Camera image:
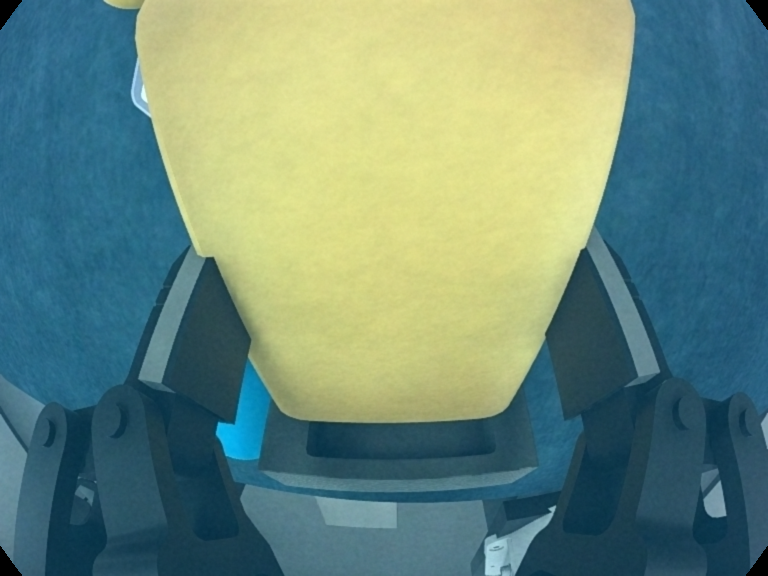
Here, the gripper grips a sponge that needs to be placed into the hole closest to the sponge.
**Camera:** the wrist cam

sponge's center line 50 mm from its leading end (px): [391, 267]
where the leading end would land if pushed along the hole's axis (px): [394, 411]
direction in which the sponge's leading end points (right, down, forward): [0.03, 0.75, 0.66]
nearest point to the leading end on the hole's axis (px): [400, 400]

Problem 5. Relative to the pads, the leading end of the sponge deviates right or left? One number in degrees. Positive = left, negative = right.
0
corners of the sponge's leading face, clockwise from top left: [306, 354], [479, 351], [493, 418], [294, 421]

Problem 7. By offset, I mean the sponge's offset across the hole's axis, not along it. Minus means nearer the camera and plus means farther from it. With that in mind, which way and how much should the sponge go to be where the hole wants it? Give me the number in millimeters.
-5.0 mm
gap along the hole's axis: 21.8 mm
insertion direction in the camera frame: [0.05, 0.70, 0.72]
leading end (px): [393, 387]

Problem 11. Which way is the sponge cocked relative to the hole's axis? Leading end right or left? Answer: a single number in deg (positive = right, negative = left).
-1

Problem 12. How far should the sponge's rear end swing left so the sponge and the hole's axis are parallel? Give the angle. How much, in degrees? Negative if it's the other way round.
1

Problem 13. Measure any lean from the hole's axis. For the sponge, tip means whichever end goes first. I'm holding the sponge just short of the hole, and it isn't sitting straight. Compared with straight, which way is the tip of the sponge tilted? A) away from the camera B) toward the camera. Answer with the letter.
B
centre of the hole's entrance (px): [400, 422]
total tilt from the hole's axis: 4°
